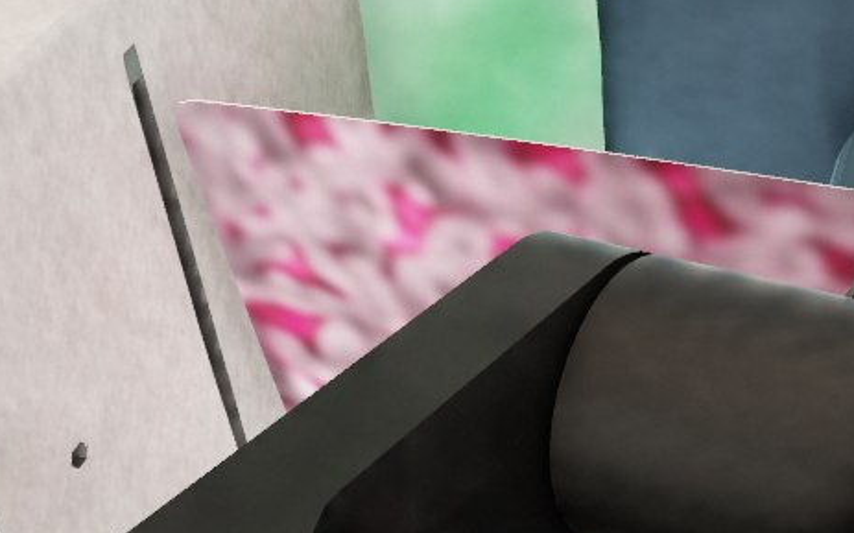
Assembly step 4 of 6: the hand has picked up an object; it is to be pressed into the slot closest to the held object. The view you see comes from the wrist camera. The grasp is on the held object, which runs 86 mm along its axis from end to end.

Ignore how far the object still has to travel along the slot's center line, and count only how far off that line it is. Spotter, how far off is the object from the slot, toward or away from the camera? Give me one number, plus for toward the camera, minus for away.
-1.7 mm
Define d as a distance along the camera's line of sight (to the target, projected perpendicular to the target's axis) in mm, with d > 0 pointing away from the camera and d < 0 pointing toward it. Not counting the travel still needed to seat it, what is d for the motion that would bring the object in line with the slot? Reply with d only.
-1.7
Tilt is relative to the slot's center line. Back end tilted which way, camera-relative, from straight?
Toward the camera.
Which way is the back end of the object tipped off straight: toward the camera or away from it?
The back end is tipped toward the camera.
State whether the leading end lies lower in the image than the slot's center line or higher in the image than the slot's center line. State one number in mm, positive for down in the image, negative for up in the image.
0.1
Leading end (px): (248, 311)
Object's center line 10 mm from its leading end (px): (322, 328)
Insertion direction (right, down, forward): [-0.95, -0.17, 0.26]
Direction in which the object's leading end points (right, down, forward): [-0.89, -0.16, 0.42]
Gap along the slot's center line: 5.4 mm
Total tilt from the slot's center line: 10°
